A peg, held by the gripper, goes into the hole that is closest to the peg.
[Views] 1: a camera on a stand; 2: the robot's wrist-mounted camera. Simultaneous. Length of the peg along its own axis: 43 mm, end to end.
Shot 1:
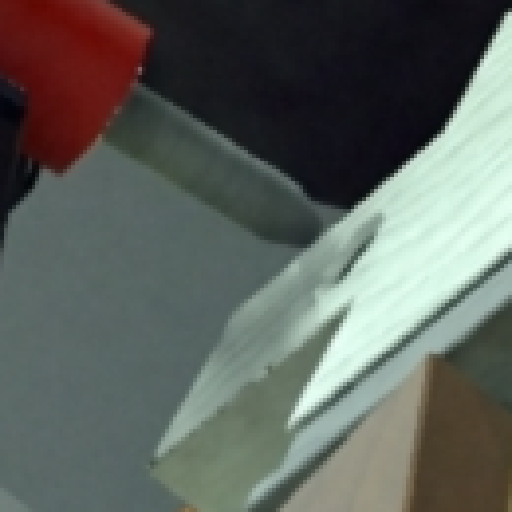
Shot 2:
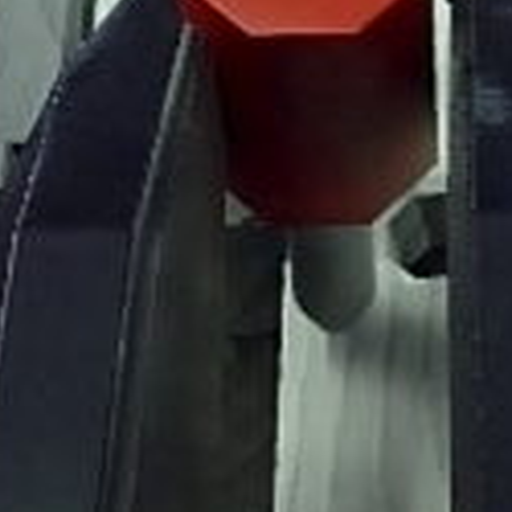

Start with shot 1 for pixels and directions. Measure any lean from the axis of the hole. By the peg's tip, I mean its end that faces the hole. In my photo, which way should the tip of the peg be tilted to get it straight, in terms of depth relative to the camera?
Toward the camera
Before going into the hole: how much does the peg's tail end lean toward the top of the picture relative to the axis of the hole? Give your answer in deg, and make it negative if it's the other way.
-6
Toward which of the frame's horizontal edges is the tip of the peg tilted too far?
Toward the top edge
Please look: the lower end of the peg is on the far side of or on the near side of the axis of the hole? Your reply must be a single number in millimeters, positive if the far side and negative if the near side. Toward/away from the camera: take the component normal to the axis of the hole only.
10.2
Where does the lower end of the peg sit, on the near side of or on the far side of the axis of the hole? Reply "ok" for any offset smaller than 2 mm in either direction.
far side
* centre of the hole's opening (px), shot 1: x=349, y=254
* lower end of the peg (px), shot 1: x=315, y=235
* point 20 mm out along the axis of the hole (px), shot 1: x=171, y=110
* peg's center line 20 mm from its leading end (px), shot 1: x=129, y=117
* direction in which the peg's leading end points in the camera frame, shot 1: [0.81, 0.49, 0.33]
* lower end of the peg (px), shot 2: x=336, y=317
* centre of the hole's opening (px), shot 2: x=432, y=227
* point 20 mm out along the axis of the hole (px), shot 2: x=381, y=67
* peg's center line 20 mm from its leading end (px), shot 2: x=323, y=155
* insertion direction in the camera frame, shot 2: [0.18, 0.70, 0.70]
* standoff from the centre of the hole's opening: 1.6 mm
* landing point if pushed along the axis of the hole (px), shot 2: x=341, y=328
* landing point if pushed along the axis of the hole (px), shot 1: x=329, y=246
